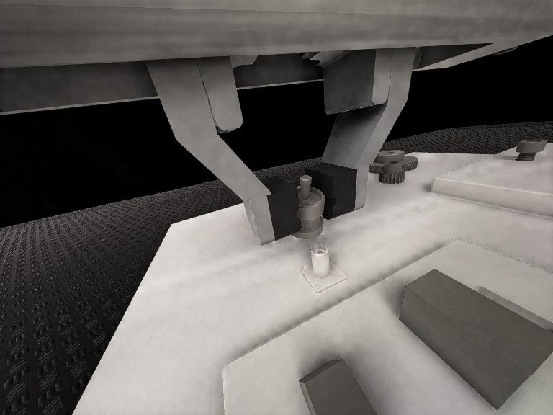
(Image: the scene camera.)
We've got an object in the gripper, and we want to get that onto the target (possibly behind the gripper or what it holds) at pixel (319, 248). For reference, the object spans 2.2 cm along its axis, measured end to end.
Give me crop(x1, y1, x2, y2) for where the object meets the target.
crop(240, 110, 400, 270)
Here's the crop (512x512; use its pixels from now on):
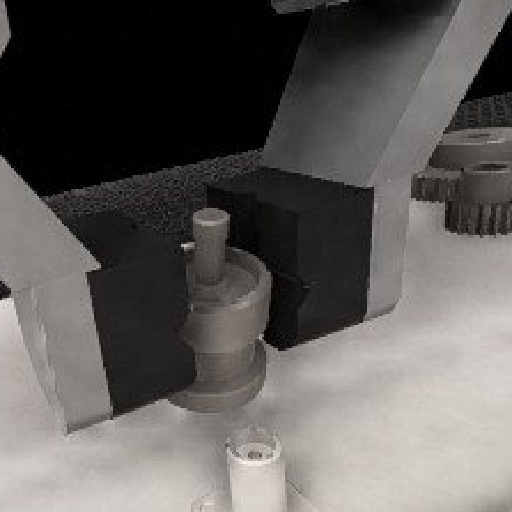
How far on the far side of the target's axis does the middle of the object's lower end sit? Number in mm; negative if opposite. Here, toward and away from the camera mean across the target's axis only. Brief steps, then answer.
Leading end at (206, 371), target at (253, 443)
Gap along the axis ≈ 17.1 mm
Pushed straight on, it lands at (219, 474)
Its miss has a component of 28.8 px towards the camera
Scale that way ≈ 4.72 px/mm
Offset = 28.8 / 4.72 = 6.1 mm
So: -6.1
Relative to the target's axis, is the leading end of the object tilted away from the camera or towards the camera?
away
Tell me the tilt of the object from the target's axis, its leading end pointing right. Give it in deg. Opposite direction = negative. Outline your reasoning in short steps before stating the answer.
Leading end at (206, 371)
20 mm back along its center line: (210, 233)
If it were straight, that would be at (187, 220)
The difference has a component of 22.2 px right
At about 9.28 px/mm, that's 22.2 / 9.28 = 2.4 mm
Its rear end leans asin(2.4 / 20) = 7° that way, so its leading end points left
So: -7
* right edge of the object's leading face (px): (265, 372)
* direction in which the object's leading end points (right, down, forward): [0.08, 0.80, 0.60]
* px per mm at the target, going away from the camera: 4.4
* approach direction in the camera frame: [0.18, 0.90, 0.41]
